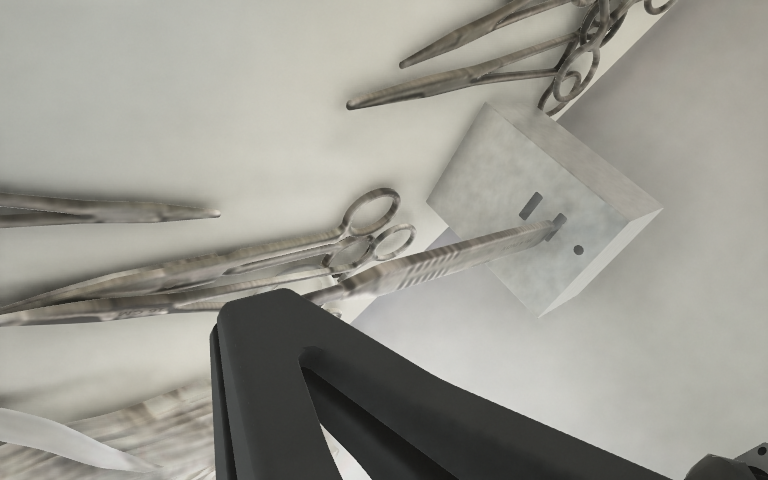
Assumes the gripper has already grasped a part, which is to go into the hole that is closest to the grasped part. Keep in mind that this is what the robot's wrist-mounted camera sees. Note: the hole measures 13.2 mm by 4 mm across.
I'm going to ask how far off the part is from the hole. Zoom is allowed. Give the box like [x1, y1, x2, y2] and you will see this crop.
[460, 160, 590, 290]
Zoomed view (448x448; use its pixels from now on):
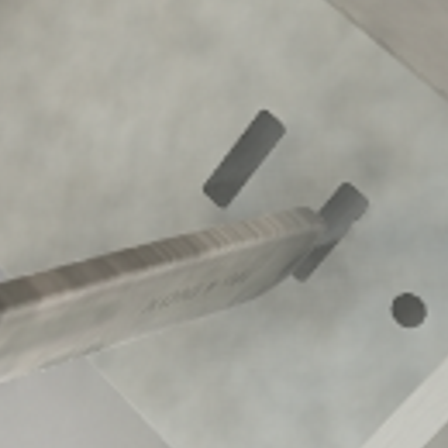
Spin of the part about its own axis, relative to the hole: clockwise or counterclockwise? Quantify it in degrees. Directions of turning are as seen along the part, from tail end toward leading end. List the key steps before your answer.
Across its leading end, its midline runs from (289, 238) to (309, 256)
Matched to the hole, that would run from (289, 238) to (308, 256)
So it's rolled about 0°
Answer: 0 deg
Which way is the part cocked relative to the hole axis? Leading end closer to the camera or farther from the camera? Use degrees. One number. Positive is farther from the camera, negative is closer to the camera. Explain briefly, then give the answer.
If it were straight, the part would be seen about 28° from end-on
It's seen about 23° from end-on
Its tail end leans 28 - 23 = 5° closer to the camera, so its leading end points farther from the camera
Answer: 5
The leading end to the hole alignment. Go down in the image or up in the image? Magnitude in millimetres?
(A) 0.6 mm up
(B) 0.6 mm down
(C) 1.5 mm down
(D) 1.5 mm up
A
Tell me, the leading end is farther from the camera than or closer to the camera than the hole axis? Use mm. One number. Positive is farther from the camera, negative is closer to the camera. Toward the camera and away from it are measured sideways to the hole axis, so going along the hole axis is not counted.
-0.5
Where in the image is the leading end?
(299, 247)
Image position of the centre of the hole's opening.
(323, 233)
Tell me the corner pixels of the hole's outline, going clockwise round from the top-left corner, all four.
(345, 179), (372, 202), (302, 285), (277, 261)
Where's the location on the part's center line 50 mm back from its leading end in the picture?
(73, 312)
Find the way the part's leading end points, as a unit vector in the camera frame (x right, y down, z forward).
[0.66, -0.13, 0.74]
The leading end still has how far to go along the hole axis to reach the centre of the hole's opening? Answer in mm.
7.5 mm
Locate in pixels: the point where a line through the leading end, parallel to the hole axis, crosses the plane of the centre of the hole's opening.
(329, 236)
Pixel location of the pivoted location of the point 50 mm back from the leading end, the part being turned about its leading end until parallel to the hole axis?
(40, 337)
